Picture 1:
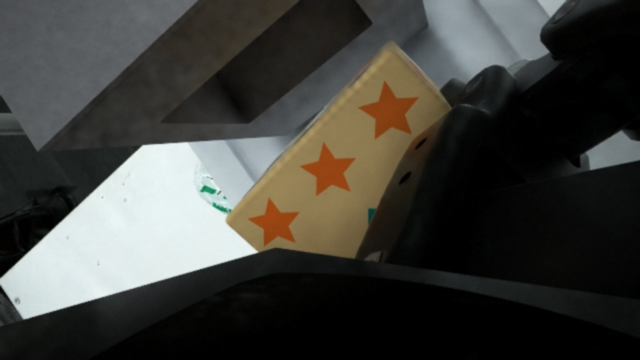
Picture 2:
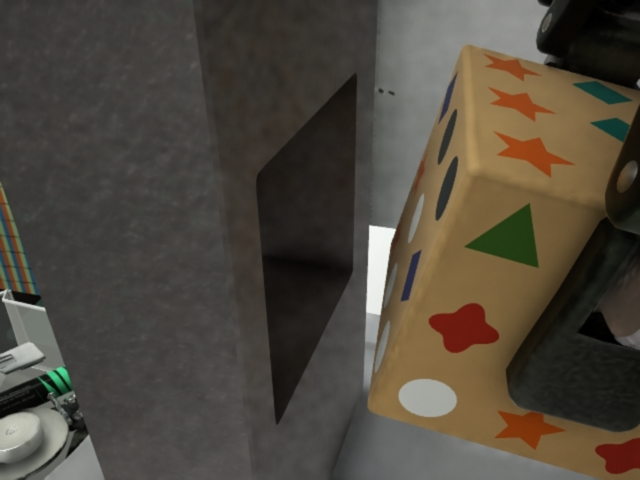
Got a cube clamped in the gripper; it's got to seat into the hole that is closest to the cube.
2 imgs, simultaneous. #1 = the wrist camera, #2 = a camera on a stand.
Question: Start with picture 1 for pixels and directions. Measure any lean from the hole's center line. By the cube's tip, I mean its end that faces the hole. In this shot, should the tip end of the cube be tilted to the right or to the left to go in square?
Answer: It should be tilted to the right.
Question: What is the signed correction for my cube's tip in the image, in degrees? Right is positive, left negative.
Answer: 11°
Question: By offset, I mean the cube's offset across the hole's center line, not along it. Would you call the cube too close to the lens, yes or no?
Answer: Yes
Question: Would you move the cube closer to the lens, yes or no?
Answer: No
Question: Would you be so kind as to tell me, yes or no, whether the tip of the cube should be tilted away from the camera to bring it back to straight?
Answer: Yes
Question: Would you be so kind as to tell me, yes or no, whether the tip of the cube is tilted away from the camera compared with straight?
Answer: No
